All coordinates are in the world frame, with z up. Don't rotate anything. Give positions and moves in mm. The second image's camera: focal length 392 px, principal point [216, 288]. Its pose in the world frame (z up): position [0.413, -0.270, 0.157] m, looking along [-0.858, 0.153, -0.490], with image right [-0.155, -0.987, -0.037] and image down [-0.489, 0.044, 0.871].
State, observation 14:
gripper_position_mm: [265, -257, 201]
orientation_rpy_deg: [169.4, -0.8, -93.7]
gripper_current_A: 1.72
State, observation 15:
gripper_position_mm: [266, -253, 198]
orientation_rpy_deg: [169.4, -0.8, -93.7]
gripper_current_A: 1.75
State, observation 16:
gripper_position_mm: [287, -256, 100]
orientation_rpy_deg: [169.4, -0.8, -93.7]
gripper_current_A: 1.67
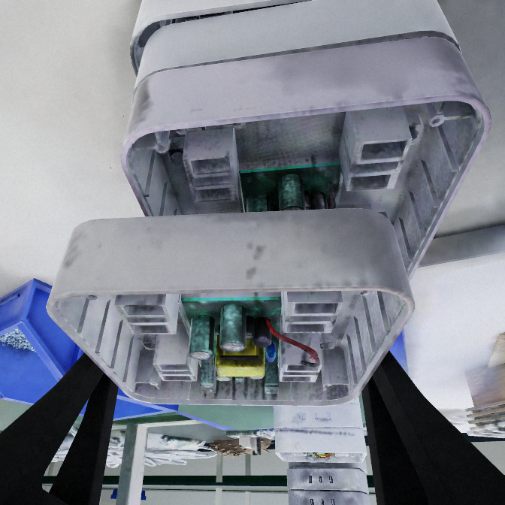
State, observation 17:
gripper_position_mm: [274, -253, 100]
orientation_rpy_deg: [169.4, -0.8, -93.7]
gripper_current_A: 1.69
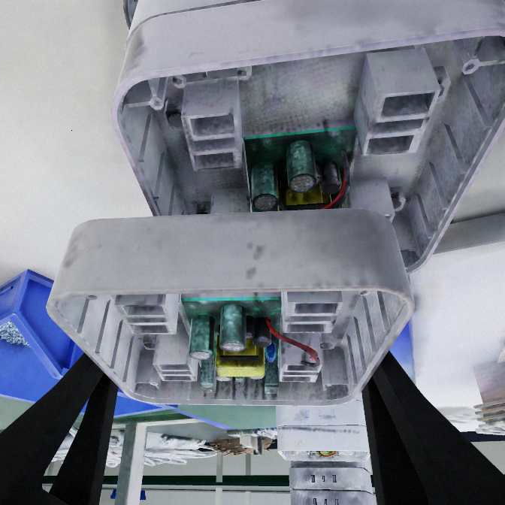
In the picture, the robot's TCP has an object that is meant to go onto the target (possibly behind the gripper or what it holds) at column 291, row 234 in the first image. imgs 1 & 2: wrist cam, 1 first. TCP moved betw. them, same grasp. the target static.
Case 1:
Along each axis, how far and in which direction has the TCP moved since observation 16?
[-13, 3, 0]
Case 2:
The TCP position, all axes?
[274, -253, 100]
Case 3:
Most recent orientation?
[169.4, -0.8, -93.7]
